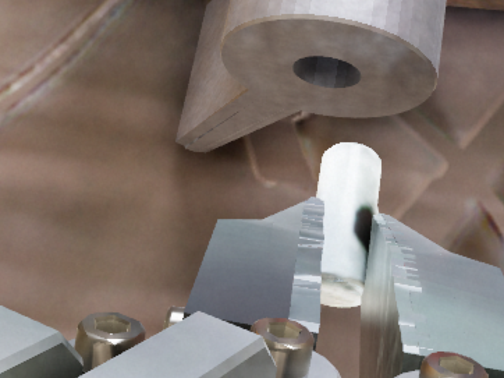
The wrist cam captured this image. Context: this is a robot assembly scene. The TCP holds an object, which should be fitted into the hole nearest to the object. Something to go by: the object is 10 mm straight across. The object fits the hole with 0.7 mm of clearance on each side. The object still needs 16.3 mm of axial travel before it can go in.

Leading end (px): (352, 156)
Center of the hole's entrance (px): (326, 72)
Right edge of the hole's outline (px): (361, 77)
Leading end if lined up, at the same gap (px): (311, 165)
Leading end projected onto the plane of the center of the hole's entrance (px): (366, 60)

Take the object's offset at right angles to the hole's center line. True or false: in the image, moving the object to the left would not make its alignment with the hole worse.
True

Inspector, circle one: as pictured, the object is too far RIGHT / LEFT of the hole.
Right

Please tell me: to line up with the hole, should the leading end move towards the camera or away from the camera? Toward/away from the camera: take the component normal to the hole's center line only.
Away

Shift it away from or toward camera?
Away

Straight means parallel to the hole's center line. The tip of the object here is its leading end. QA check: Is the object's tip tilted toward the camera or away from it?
The tip is tilted 11° away from the camera.

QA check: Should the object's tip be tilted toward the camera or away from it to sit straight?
The tip should be tilted 11° toward the camera.
